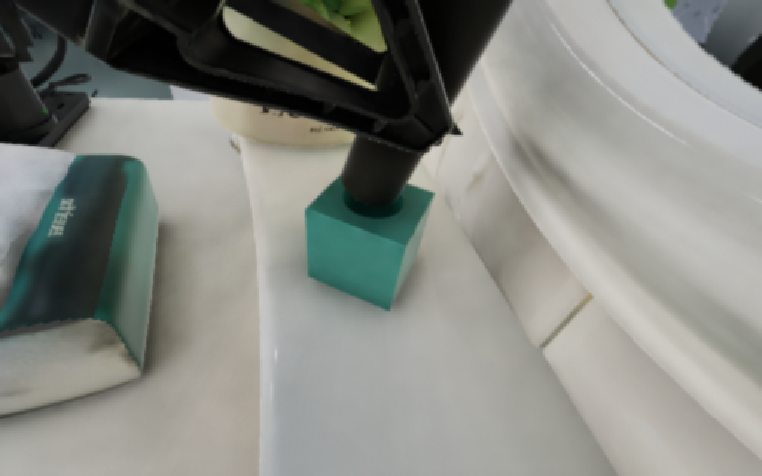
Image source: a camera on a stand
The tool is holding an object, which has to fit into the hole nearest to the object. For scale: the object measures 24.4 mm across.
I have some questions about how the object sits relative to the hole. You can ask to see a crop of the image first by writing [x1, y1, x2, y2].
[230, 0, 580, 350]
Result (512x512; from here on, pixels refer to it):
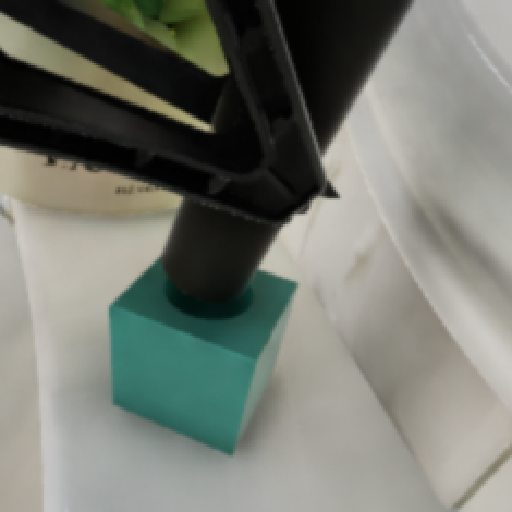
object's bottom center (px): (204, 270)
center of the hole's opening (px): (209, 290)
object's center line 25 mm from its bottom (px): (241, 193)
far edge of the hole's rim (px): (212, 265)
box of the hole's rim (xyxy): [163, 264, 253, 319]
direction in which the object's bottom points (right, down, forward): [-0.37, 0.60, 0.71]
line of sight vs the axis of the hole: 54°
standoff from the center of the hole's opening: 5.9 mm
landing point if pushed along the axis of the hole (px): (202, 288)
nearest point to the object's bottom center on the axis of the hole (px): (211, 272)

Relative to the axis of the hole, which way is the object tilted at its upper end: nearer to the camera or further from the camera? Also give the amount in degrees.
5° nearer

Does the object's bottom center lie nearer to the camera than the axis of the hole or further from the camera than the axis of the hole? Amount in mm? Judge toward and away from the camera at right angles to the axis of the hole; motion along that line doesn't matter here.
0.6 mm further

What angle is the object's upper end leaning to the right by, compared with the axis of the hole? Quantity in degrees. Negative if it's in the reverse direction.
15

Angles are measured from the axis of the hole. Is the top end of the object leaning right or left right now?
Right
